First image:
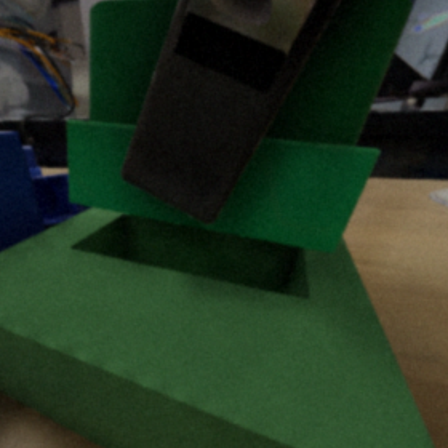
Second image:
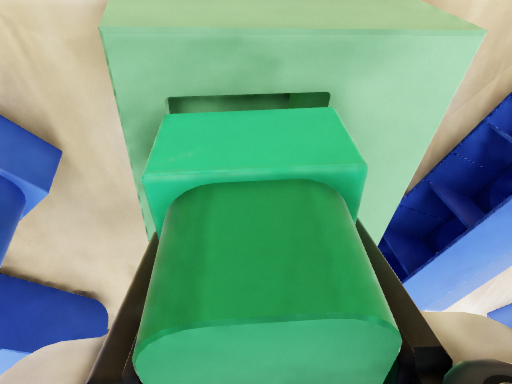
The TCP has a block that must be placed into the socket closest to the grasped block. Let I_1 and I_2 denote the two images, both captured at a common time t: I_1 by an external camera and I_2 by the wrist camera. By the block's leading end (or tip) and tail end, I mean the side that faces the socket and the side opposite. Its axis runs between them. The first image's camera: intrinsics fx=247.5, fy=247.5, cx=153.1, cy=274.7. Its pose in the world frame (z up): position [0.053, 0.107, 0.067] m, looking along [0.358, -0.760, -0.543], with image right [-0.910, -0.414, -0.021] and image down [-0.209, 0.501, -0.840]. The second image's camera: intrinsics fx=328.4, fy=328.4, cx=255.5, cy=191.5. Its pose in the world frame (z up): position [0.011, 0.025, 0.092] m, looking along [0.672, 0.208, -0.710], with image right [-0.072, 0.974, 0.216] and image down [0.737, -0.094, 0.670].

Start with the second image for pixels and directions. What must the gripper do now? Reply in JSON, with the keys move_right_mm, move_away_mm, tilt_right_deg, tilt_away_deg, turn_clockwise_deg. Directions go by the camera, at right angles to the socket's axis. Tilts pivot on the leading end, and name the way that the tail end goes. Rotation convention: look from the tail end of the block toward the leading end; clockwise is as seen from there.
{"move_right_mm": -0.8, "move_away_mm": 1.8, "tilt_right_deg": 8, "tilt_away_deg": 6, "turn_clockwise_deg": 5}
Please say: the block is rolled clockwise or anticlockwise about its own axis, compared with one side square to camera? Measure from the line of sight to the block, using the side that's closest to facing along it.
clockwise
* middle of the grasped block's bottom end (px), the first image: (195, 213)
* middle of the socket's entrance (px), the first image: (187, 243)
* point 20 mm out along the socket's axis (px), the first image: (191, 175)
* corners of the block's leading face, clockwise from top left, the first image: (67, 202), (120, 191), (304, 223), (335, 254)
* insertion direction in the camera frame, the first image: [0.02, 0.84, 0.54]
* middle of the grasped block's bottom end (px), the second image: (254, 233)
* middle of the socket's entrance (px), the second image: (244, 210)
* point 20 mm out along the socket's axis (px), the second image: (261, 275)
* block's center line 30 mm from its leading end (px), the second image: (263, 363)
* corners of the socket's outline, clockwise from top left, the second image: (163, 97), (331, 91), (288, 272), (187, 287)
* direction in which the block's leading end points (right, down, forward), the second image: [-0.06, -0.62, 0.78]
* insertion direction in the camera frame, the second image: [-0.22, -0.67, 0.71]
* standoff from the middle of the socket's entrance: 9.8 mm
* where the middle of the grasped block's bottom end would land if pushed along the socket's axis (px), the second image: (246, 205)
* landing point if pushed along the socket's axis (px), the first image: (193, 244)
